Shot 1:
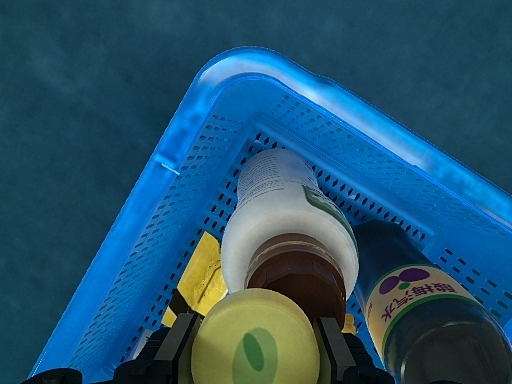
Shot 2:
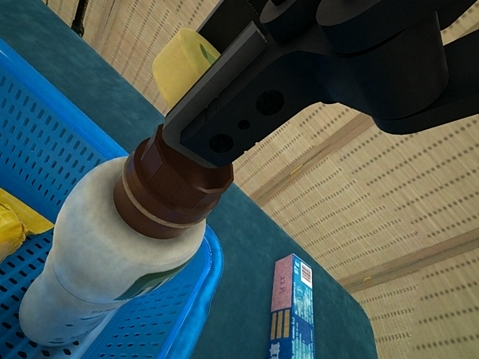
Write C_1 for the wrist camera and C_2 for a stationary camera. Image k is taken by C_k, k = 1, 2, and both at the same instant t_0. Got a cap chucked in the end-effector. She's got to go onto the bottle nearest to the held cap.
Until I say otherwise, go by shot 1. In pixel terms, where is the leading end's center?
x=256, y=345

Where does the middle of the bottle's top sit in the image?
x=298, y=313

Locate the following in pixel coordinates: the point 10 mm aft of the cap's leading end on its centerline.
x=255, y=357

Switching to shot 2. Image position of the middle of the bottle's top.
x=198, y=154

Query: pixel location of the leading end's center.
x=196, y=105

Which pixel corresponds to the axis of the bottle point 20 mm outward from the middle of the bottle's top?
x=231, y=117

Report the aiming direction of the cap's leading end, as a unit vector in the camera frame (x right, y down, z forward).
[-0.76, 0.49, 0.42]

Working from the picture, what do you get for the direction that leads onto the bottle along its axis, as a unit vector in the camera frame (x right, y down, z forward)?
[-0.63, 0.55, 0.55]

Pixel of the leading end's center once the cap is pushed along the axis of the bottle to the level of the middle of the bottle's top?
x=184, y=122

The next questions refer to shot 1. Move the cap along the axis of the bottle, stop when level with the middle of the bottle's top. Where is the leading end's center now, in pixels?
x=256, y=330

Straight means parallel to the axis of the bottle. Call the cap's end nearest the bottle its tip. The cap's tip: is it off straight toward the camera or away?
Away, by 11°.

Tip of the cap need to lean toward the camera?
Yes

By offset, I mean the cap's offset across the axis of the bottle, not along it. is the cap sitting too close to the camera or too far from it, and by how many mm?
too far from the camera, 5.6 mm

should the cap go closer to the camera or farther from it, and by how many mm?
closer to the camera, 5.6 mm

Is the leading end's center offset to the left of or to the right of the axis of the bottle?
Left

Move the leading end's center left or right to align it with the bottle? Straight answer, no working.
Right

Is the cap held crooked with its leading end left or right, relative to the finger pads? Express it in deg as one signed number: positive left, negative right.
-1

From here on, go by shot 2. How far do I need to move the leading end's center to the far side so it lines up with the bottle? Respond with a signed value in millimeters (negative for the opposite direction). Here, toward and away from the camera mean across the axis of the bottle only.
-11.3
